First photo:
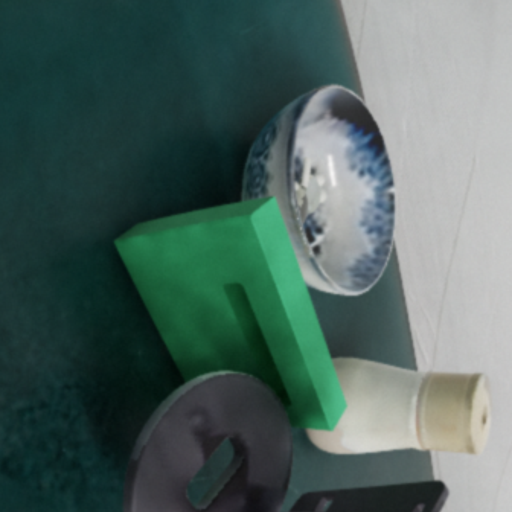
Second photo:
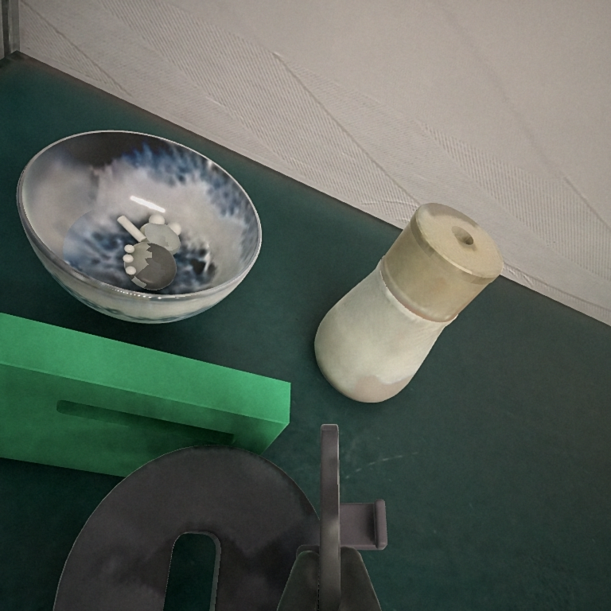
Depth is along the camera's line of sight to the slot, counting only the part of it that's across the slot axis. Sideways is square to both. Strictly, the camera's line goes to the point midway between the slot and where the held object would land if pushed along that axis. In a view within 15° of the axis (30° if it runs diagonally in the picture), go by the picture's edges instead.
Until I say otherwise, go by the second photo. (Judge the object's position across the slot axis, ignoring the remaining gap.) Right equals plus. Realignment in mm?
-28 mm
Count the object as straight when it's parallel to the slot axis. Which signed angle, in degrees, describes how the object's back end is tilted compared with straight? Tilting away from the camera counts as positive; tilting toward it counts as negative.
+9°
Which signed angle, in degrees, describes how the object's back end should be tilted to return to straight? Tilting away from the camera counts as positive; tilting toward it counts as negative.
-9°
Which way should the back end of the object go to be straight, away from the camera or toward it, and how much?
Toward the camera, 9 degrees.
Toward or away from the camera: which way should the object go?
Toward the camera
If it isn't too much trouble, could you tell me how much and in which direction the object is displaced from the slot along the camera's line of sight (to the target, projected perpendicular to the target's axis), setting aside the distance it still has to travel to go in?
3 mm away from the camera
